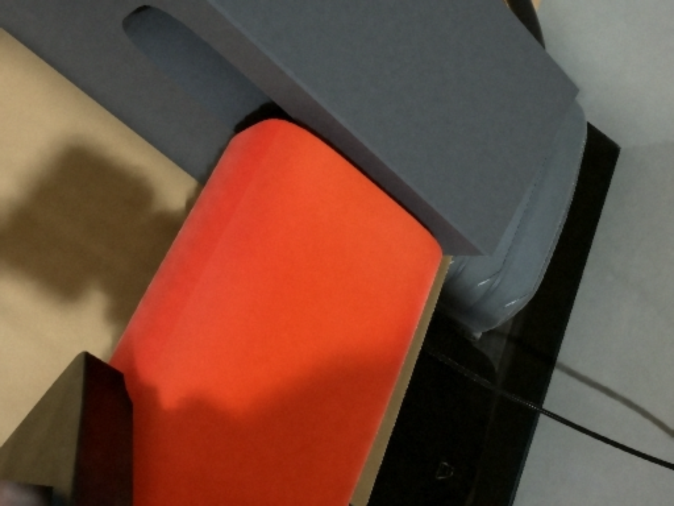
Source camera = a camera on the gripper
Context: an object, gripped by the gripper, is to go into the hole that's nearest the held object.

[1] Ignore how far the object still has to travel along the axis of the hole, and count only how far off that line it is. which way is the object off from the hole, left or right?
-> right

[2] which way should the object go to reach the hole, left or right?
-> left

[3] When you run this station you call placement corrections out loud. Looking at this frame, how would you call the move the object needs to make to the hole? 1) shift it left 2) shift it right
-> 1

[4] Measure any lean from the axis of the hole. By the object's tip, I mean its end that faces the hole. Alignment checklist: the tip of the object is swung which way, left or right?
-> left

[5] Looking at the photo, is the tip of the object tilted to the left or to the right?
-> To the left.

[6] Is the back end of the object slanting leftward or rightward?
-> It slants rightward.

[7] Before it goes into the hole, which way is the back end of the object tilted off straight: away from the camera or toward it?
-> The back end is tilted 12° toward the camera.
